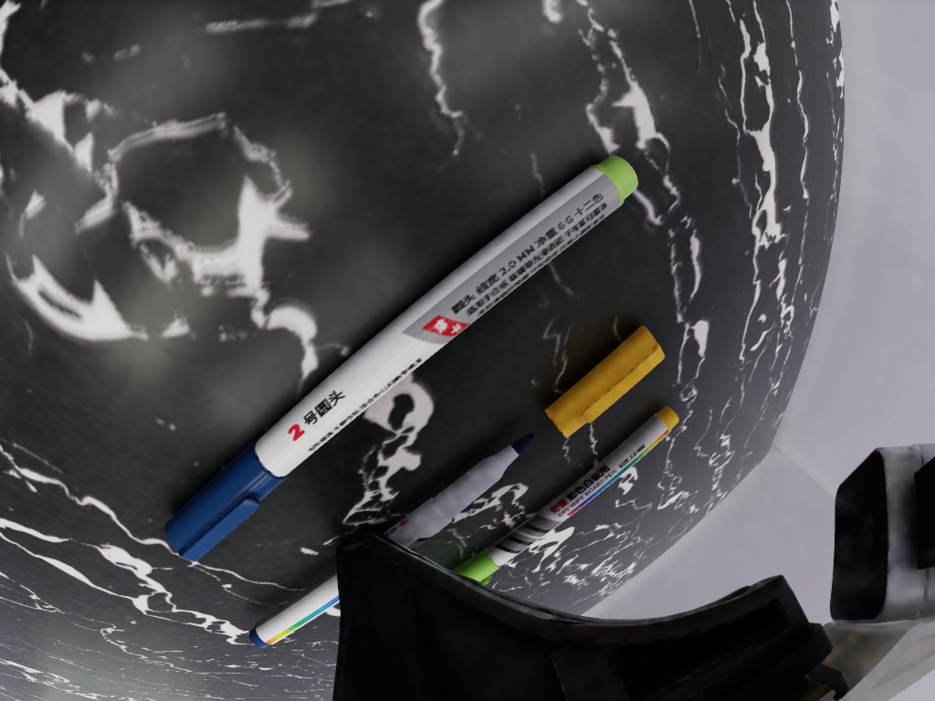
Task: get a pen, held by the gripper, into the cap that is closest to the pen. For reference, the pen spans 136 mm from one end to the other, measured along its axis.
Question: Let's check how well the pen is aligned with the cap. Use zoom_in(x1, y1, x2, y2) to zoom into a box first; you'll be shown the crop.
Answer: zoom_in(450, 370, 590, 510)
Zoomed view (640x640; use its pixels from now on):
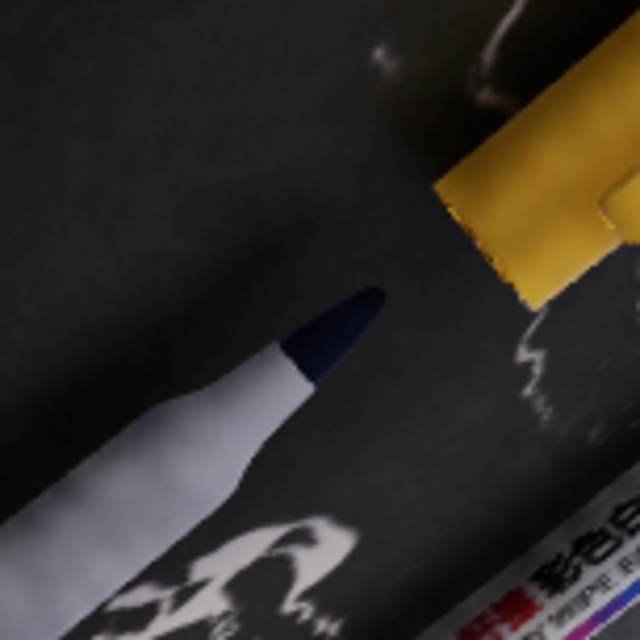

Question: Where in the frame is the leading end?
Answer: (383, 290)

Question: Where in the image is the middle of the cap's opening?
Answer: (482, 249)

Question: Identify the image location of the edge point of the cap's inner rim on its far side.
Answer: (480, 250)

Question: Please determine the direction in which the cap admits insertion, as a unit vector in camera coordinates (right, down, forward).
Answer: [0.78, -0.63, -0.02]

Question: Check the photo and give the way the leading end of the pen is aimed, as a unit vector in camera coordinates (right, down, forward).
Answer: [0.76, -0.65, 0.01]

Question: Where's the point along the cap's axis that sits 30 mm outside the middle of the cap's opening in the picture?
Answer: (126, 523)

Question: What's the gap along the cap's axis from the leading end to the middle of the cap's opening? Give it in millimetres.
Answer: 7 mm

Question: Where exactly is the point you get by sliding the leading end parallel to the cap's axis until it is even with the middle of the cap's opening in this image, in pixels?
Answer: (464, 226)

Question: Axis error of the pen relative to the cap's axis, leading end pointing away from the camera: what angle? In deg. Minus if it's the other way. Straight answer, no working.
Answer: 1

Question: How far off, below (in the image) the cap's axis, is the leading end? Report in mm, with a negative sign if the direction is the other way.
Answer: -2

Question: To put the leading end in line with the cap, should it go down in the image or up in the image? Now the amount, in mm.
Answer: Down, 2 mm

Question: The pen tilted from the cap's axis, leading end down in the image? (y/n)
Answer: No

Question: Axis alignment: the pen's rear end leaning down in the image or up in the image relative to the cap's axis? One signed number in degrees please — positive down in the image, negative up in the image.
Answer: 2
